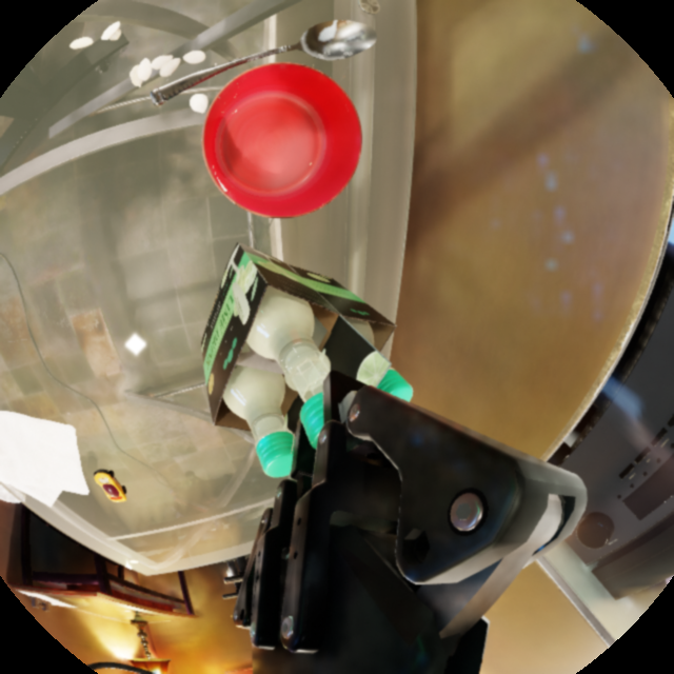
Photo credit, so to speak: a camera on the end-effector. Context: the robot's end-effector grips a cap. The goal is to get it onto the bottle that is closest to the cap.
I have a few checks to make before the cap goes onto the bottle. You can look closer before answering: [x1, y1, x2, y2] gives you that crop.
[250, 350, 360, 460]
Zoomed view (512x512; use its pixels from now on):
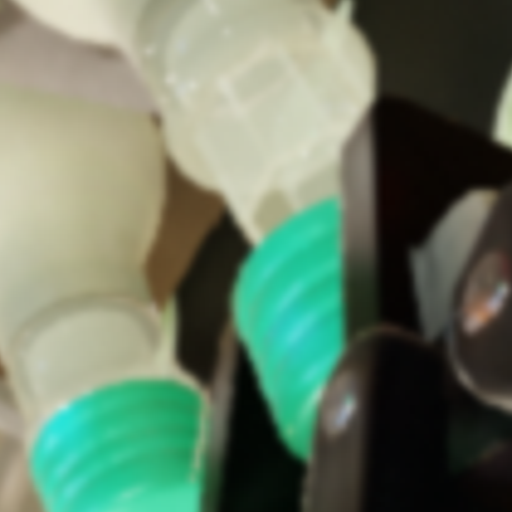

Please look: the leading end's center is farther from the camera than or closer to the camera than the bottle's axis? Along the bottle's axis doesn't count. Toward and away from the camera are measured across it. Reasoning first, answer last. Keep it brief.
Leading end at (350, 267), bottle at (330, 197)
Gap along the axis ≈ 6.8 mm
Pushed straight on, it lands at (323, 224)
Its miss has a component of 18.8 px farther from the camera
Scale that way ≈ 6.1 px/mm
Offset = 18.8 / 6.1 = 3.1 mm
=> farther

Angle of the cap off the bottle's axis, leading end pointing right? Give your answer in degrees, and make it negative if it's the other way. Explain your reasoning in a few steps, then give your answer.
Leading end at (350, 267)
10 mm back along its center line: (385, 342)
If it were straight, that would be at (394, 336)
The difference has a component of 10.7 px left
At about 10.25 px/mm, that's 10.7 / 10.25 = 1.0 mm
Its back end leans asin(1.0 / 10) = 6° that way, so its leading end points right
=> 6

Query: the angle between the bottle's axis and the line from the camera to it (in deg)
50°

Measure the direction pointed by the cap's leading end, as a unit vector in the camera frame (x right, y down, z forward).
[-0.37, -0.58, 0.73]

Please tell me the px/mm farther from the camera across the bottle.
6.2

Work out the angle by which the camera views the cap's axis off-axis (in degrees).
55°

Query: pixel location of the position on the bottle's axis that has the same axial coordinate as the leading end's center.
(358, 240)
